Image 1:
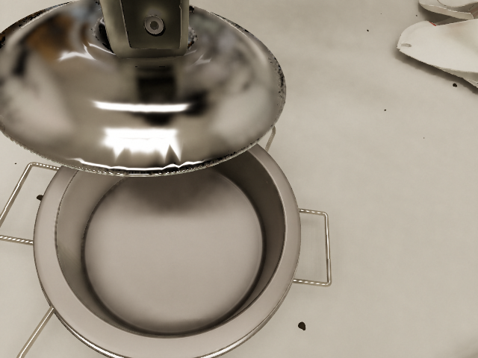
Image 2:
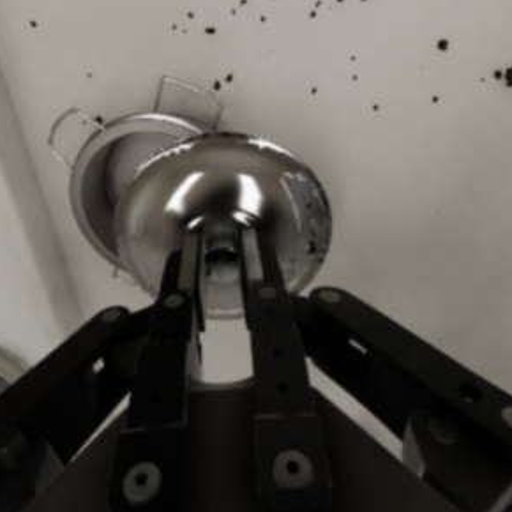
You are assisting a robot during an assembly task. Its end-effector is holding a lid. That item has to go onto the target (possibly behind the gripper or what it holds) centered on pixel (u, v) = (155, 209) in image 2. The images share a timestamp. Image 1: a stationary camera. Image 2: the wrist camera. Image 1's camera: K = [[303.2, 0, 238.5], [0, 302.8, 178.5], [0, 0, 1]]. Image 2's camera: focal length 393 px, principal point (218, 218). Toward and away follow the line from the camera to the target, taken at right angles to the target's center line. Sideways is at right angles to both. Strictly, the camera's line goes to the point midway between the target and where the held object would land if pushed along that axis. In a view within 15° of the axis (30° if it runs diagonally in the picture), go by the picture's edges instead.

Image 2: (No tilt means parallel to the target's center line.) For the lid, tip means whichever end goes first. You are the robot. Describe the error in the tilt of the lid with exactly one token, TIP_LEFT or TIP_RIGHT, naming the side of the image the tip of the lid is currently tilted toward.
TIP_LEFT
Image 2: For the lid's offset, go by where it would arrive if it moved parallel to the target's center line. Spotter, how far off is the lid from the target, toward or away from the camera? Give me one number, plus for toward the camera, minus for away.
+22 mm
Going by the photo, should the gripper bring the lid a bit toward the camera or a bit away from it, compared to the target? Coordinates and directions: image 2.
A bit away from the camera, 22 mm.
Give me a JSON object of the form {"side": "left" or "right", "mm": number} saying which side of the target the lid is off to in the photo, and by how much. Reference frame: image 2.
{"side": "right", "mm": 36}
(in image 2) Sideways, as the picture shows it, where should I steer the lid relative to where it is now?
Further left
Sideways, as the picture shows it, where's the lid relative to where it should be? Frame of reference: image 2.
Too far right
